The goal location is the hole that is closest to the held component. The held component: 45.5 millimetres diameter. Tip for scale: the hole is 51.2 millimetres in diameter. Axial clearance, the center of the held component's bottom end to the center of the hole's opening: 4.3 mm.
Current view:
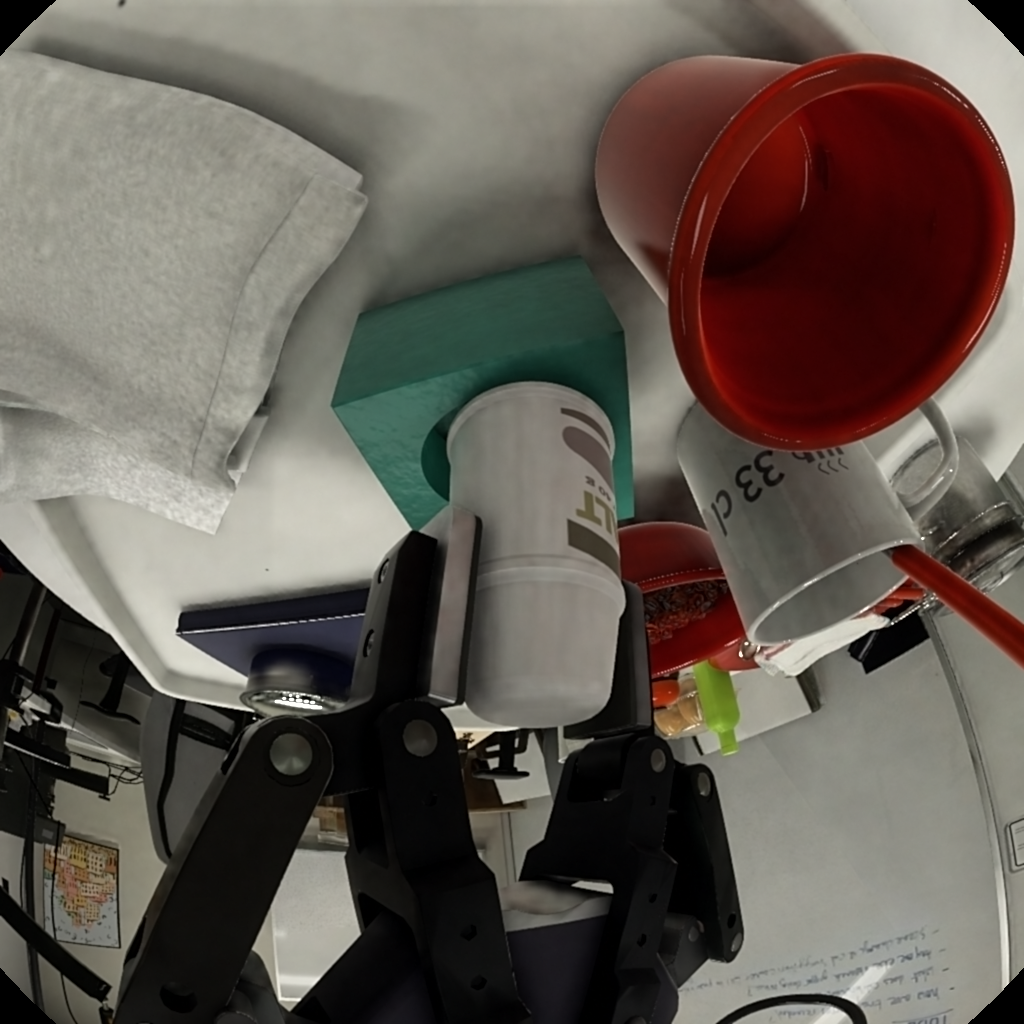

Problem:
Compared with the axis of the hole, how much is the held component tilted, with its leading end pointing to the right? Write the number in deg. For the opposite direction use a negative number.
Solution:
6
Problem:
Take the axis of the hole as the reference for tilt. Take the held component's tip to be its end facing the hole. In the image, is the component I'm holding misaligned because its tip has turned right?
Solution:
Yes
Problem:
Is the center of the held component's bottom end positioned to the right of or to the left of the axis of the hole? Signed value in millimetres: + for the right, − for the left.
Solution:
7
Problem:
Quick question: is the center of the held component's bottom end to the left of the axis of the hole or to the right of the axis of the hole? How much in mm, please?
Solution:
Right, 7 mm
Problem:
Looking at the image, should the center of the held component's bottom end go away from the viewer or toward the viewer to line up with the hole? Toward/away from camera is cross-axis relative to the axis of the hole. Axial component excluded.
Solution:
Away
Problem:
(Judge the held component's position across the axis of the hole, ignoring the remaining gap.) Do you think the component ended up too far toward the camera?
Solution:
Yes
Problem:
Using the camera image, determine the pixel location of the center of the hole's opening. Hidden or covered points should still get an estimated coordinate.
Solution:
[508, 461]
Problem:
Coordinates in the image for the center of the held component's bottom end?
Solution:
[530, 446]
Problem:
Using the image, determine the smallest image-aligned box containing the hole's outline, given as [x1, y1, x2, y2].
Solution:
[421, 392, 593, 514]
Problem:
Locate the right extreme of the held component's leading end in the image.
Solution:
[613, 441]
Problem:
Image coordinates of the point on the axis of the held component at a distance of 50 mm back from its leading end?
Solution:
[535, 616]
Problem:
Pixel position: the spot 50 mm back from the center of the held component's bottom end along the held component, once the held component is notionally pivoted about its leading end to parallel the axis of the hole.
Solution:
[558, 614]
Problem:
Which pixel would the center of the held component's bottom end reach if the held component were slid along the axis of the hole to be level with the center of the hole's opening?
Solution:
[528, 436]
